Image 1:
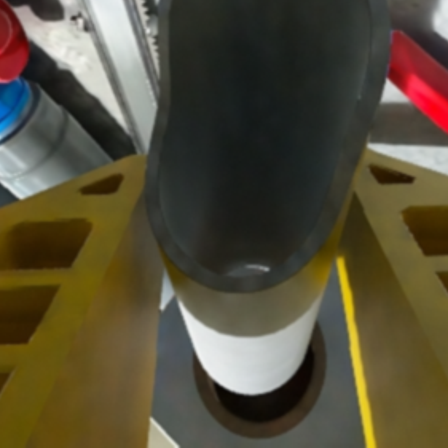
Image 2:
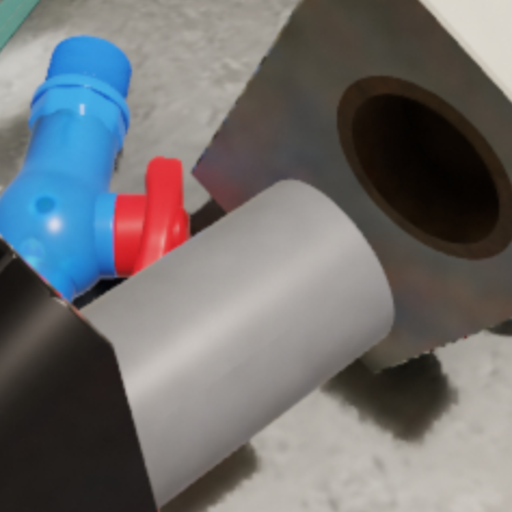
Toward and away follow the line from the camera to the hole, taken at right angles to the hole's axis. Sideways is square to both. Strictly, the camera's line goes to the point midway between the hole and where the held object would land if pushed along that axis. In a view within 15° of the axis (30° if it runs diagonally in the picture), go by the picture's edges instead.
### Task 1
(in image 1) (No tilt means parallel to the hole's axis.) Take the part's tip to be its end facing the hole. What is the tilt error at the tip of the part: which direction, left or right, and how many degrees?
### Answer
Left, 5°
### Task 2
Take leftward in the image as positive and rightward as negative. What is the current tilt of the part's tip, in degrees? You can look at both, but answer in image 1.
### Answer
5°
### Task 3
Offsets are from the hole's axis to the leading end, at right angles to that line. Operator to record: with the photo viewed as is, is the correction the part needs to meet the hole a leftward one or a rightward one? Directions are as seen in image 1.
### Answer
Leftward
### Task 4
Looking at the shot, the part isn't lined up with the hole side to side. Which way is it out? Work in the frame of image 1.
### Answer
Right
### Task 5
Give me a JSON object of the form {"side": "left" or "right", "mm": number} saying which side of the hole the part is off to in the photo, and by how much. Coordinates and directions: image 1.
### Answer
{"side": "right", "mm": 1}
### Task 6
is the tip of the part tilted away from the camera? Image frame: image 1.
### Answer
yes
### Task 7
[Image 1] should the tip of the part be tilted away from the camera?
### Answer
no
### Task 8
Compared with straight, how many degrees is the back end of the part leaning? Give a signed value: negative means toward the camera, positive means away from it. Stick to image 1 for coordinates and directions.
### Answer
-6°
